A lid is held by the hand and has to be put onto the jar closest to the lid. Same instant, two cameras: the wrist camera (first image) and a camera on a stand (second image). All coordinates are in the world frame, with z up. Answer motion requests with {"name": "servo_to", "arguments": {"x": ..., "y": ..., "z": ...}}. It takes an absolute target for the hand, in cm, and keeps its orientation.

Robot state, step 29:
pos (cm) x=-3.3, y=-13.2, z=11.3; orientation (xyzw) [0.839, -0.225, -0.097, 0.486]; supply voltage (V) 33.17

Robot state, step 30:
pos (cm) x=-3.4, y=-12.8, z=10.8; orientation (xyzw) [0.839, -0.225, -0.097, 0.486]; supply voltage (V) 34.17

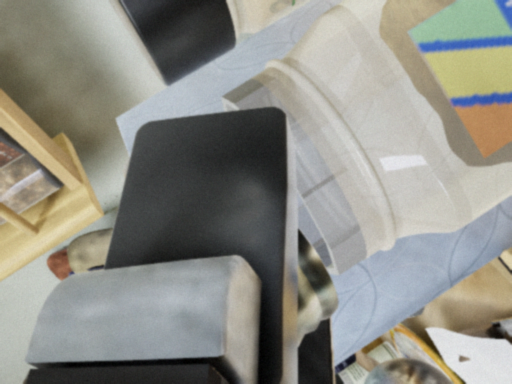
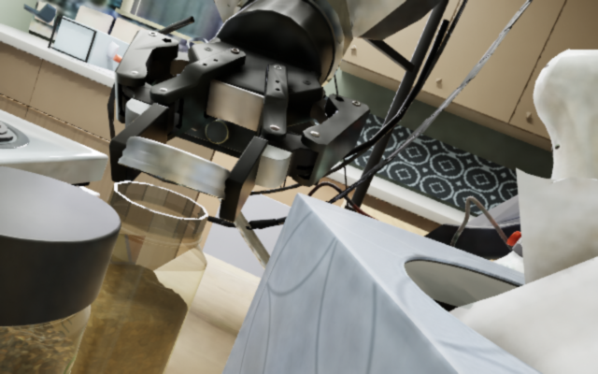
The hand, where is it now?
x=-3.4, y=-12.8, z=10.8
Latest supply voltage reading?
34.17 V
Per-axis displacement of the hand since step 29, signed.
x=-0.1, y=0.4, z=-0.5
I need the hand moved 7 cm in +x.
{"name": "servo_to", "arguments": {"x": 3.6, "y": -12.8, "z": 10.8}}
